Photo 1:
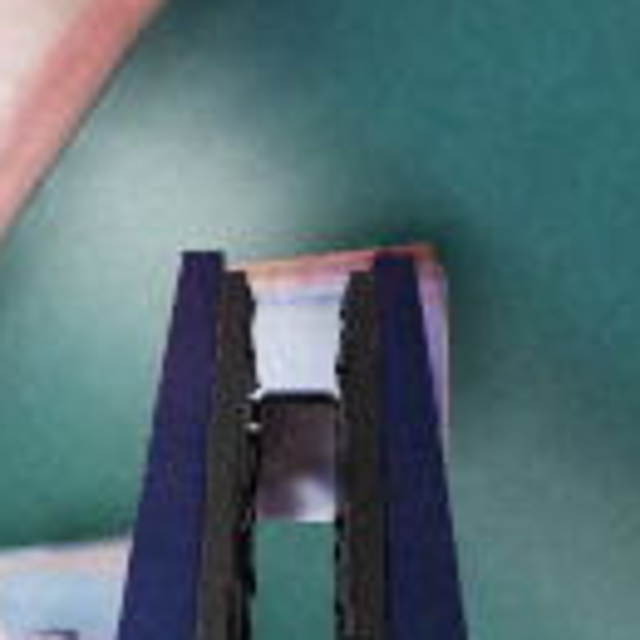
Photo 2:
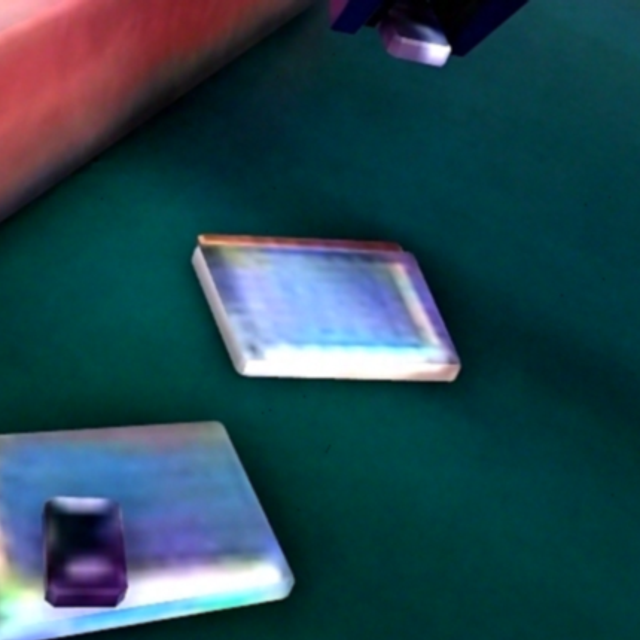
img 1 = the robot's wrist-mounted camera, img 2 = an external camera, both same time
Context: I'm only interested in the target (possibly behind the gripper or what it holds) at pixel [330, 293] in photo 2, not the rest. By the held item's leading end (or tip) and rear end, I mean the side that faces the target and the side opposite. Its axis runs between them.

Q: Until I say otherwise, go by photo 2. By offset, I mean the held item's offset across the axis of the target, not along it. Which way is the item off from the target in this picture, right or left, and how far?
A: Left, 3.7 mm
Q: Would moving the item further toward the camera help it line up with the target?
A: Yes
